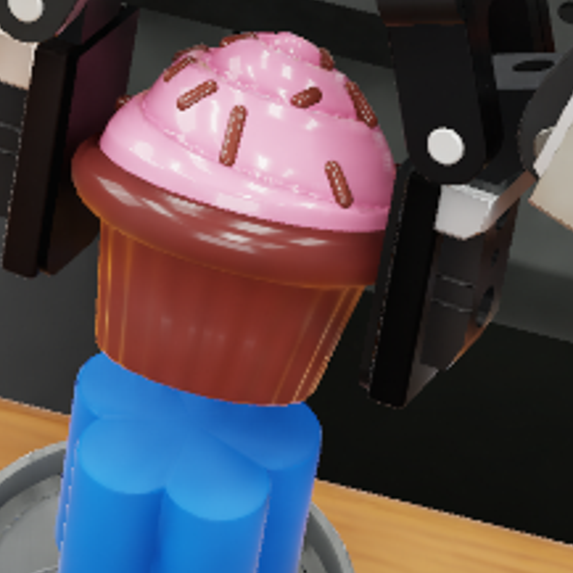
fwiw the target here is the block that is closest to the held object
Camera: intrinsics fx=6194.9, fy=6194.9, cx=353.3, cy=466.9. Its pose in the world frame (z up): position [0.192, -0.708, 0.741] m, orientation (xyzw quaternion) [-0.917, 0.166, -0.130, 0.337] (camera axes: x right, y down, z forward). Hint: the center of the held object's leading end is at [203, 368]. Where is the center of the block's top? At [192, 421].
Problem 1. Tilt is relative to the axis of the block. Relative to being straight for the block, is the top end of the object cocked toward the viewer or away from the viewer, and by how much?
Away from the viewer, 32.1°

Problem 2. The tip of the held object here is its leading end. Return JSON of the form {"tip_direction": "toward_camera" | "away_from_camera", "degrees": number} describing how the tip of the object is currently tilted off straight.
{"tip_direction": "toward_camera", "degrees": 32.1}

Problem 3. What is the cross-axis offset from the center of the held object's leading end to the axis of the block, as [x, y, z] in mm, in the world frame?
[-0.3, 0.1, 0.0]

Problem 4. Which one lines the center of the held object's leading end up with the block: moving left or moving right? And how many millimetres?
0.3 mm left

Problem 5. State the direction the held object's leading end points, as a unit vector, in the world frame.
[-0.33, -0.42, -0.84]

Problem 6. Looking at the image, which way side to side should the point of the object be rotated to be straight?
Right

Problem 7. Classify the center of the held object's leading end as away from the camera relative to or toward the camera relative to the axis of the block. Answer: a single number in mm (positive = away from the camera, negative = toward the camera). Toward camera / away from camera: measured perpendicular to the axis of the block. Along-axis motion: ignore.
0.0

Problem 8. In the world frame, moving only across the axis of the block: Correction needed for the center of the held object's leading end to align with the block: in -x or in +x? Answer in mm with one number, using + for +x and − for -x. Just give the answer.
-0.3
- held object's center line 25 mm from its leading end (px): [244, 208]
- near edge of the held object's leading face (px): [204, 399]
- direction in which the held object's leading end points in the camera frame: [-0.25, 0.93, 0.26]
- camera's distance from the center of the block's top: 92.3 cm
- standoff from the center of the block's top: 11.8 mm
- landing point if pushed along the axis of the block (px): [194, 421]
